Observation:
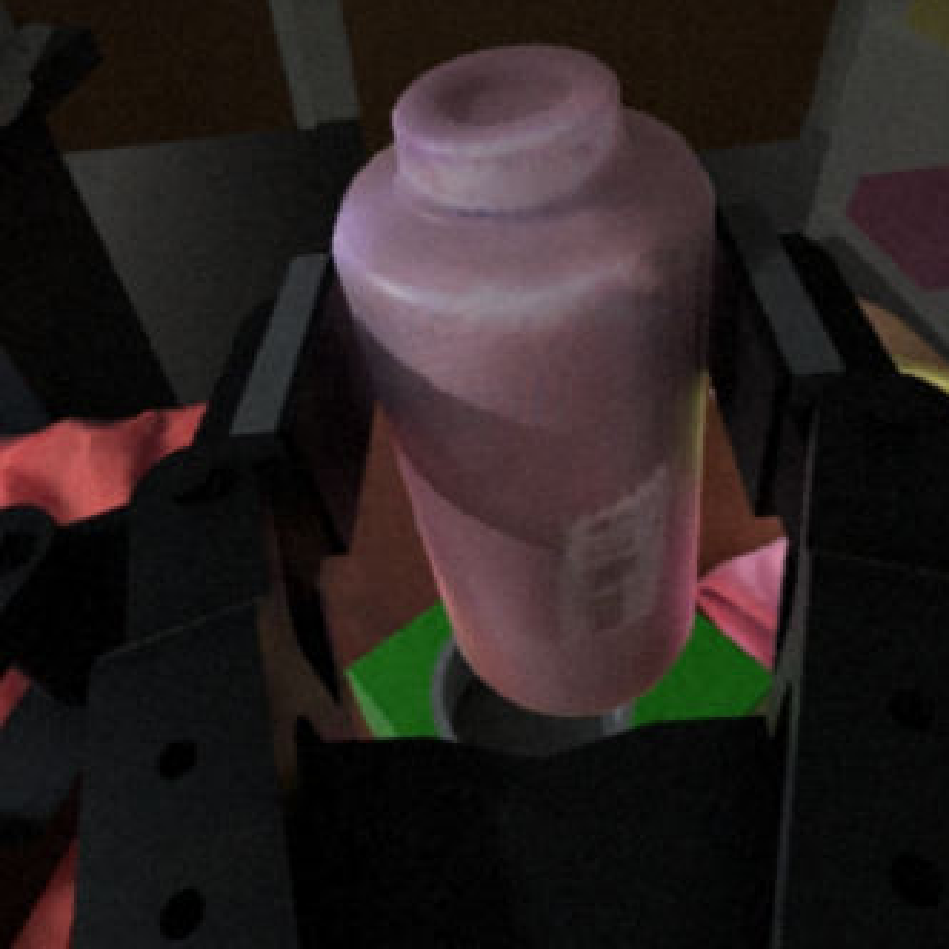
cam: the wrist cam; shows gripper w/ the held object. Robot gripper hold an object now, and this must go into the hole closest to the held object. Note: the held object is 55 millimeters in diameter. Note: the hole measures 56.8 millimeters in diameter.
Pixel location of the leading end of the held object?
(571, 604)
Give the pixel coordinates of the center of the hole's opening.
(532, 684)
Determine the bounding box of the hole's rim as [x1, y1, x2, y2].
[442, 606, 623, 778]
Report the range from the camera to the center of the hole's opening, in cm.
24.8 cm
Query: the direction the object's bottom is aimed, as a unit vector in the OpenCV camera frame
[0.13, 0.66, 0.74]
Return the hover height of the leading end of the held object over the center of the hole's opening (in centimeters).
7.16
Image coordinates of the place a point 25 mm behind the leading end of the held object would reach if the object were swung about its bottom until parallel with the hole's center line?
(573, 539)
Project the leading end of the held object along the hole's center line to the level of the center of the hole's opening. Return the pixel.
(565, 735)
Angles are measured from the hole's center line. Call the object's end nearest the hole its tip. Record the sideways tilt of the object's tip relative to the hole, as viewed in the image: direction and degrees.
Right, 5.1°
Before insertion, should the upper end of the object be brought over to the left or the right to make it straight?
right
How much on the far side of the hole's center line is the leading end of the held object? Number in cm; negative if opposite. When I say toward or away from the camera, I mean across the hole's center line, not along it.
-1.56
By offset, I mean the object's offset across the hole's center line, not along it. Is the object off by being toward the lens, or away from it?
Toward the lens, 15.6 mm.
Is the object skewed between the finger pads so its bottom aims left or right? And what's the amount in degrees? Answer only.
0.3° left
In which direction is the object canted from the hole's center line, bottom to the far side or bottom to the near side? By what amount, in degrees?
3.8° to the far side
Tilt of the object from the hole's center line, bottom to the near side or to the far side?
Far side
